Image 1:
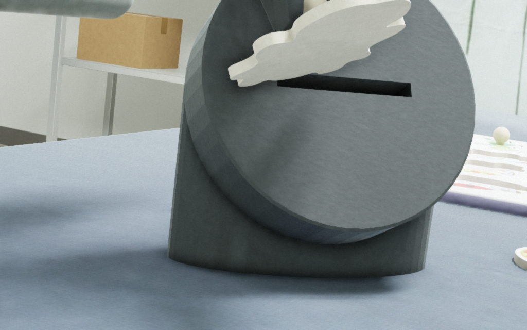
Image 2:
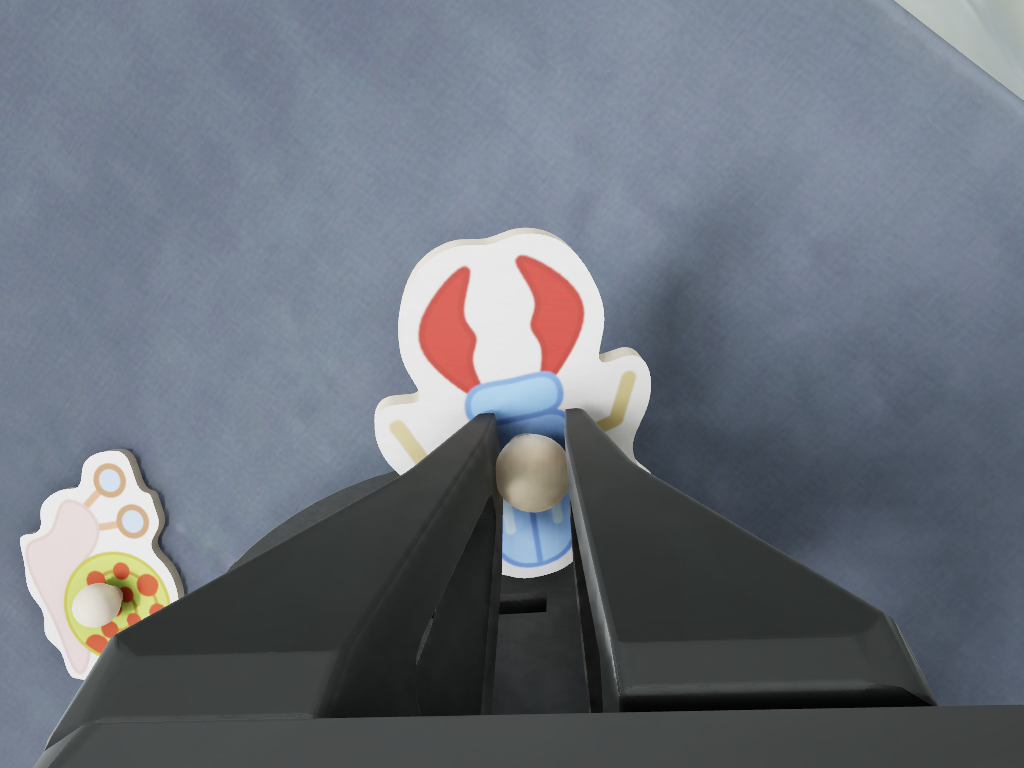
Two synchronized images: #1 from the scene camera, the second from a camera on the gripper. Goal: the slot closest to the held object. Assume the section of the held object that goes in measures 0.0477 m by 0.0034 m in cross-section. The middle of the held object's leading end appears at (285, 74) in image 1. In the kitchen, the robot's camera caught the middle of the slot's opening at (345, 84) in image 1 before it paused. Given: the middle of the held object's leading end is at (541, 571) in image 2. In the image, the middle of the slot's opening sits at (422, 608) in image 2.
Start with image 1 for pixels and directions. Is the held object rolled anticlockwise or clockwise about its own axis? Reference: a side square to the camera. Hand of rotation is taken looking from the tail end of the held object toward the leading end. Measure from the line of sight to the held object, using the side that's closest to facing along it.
Clockwise
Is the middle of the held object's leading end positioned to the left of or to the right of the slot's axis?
Left
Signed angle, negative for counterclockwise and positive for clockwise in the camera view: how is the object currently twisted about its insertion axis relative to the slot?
-14°
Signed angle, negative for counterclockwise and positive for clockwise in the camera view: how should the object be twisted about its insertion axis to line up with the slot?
14°
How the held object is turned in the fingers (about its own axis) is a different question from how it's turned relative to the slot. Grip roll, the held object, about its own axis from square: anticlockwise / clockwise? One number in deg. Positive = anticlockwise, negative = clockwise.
13
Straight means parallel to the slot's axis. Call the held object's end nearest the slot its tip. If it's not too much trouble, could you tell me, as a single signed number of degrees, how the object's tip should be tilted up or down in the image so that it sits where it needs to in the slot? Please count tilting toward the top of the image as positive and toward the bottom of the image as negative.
-2°
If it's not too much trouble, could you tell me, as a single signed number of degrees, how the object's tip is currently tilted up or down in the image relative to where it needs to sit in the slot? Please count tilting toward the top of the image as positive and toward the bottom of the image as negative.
+2°
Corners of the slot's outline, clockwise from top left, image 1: (276, 71), (410, 83), (411, 97), (277, 86)
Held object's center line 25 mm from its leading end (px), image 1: (314, 49)
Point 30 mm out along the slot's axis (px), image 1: (385, 52)
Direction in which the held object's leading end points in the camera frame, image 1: [-0.33, 0.22, 0.92]
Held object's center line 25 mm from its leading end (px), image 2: (523, 463)
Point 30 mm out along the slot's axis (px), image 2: (388, 490)
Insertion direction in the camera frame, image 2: [0.14, 0.86, 0.50]
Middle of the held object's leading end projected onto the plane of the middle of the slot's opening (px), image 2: (545, 597)
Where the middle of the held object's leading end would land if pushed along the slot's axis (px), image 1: (277, 81)
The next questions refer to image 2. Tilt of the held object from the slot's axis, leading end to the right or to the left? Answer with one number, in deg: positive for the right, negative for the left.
0
